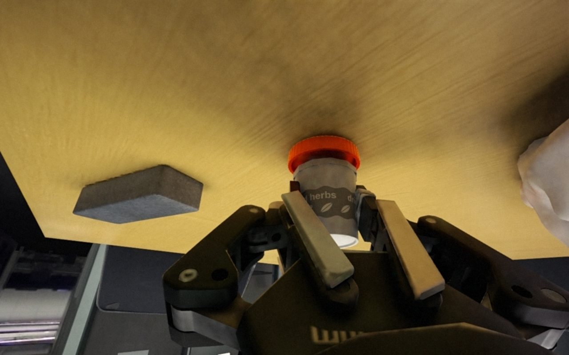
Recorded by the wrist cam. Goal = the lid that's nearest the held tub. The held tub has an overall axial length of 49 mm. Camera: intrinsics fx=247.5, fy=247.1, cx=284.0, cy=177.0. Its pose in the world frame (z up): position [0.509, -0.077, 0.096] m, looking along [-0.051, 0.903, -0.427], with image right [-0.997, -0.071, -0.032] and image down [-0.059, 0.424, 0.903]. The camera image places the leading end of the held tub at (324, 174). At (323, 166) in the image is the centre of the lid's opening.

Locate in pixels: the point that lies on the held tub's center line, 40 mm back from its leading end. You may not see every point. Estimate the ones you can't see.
(327, 228)
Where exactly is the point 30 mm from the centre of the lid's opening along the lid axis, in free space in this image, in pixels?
(324, 206)
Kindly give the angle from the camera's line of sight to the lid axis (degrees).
62.3°
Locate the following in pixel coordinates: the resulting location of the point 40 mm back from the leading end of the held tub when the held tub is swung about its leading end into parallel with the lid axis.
(326, 229)
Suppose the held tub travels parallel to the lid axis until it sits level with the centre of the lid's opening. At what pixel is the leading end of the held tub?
(324, 168)
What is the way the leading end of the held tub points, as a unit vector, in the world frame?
[0.00, 0.07, -1.00]
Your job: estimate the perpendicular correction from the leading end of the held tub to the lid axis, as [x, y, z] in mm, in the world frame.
[1.3, -3.0, 0.0]
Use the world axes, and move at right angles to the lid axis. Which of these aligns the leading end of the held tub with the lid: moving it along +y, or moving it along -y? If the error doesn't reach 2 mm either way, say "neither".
-y
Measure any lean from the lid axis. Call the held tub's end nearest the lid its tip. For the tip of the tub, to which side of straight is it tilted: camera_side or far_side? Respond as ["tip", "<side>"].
["tip", "far_side"]
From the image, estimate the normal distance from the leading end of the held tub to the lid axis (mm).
3 mm
